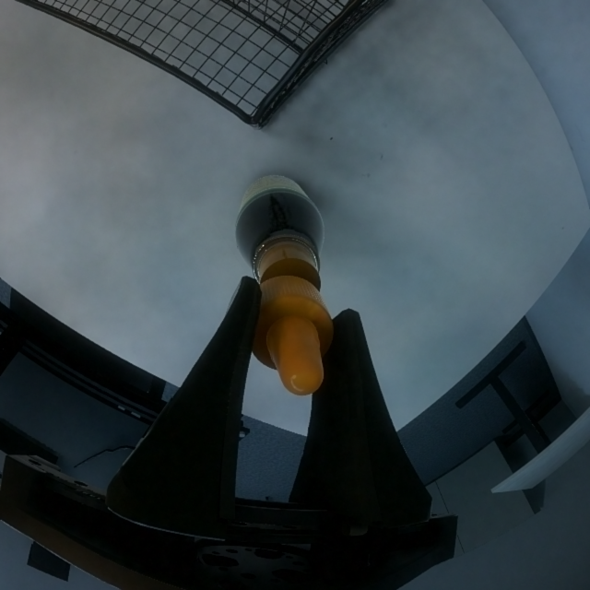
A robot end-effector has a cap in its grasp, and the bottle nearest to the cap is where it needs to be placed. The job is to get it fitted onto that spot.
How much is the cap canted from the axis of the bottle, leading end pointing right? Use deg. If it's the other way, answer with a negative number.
-3

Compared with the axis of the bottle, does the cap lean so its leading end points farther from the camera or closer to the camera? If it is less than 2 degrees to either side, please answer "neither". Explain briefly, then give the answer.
If it were straight, the cap would be seen about 34° from end-on
It's seen about 26° from end-on
Its tail end leans 34 - 26 = 8° closer to the camera, so its leading end points farther from the camera
=> Farther

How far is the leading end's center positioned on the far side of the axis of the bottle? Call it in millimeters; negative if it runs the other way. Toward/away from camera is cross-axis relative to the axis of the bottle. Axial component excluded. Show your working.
Leading end at [285, 312], bottle at [290, 286]
Gap along the axis ≈ 8.0 mm
Pushed straight on, it lands at [283, 302]
Its miss has a component of 14.2 px farther from the camera
Scale that way ≈ 2.09 px/mm
Offset = 14.2 / 2.09 = 6.8 mm
=> +6.8

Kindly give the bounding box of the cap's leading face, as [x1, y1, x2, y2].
[245, 274, 323, 346]

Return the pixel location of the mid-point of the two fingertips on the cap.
[295, 307]

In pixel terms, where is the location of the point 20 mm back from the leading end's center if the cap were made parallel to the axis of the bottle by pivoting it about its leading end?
[289, 345]
